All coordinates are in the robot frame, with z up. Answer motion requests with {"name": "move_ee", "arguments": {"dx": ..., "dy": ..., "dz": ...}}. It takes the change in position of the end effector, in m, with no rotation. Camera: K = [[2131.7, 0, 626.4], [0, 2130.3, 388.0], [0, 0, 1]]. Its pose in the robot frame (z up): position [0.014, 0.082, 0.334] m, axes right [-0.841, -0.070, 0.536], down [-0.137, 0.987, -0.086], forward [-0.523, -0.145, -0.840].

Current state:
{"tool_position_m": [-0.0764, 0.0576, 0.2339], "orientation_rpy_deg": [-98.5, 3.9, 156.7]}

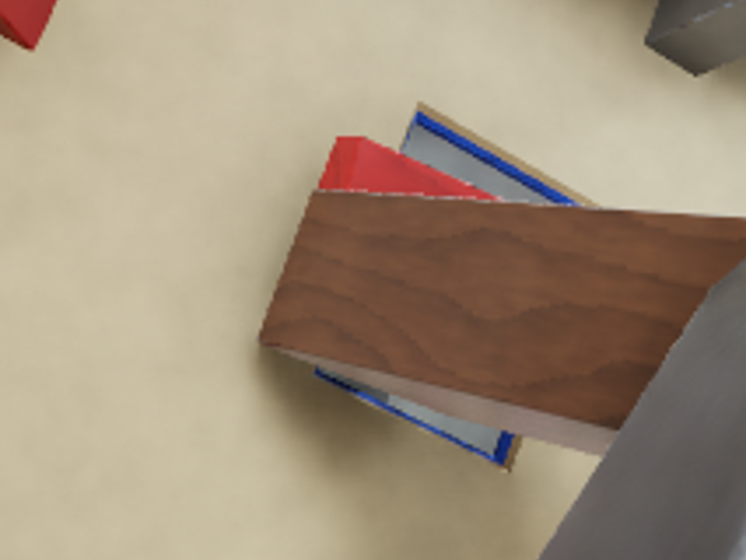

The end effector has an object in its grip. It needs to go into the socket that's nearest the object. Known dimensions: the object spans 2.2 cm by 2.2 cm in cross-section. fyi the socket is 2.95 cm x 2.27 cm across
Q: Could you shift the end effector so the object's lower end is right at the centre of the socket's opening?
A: {"name": "move_ee", "arguments": {"dx": -0.0122, "dy": -0.0013, "dz": -0.0061}}
